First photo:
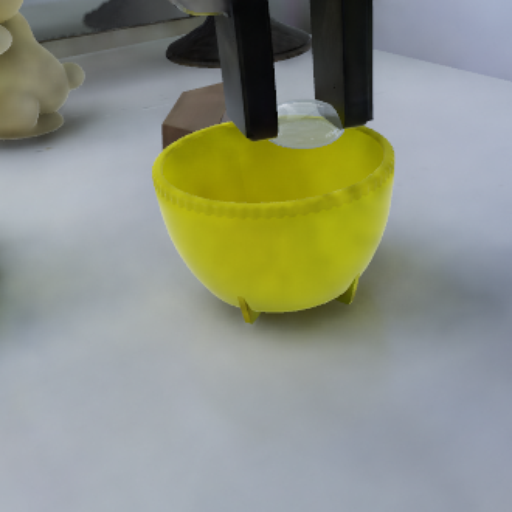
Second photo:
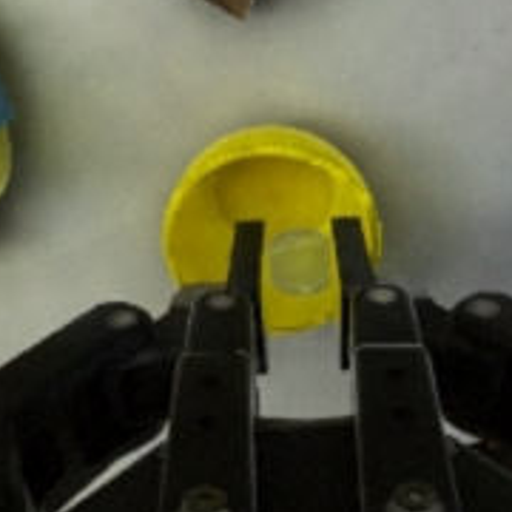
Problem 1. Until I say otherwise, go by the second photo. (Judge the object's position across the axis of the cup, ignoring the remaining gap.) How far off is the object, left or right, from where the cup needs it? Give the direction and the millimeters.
8 mm right
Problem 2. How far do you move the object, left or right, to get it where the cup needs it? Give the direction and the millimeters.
8 mm left
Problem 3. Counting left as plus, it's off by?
-8 mm
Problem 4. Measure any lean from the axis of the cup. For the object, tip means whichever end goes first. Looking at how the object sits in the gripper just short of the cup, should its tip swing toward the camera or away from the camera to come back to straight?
Its tip should swing 5° away from the camera.
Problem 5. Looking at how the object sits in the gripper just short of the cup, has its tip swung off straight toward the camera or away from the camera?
Its tip has swung 5° toward the camera.
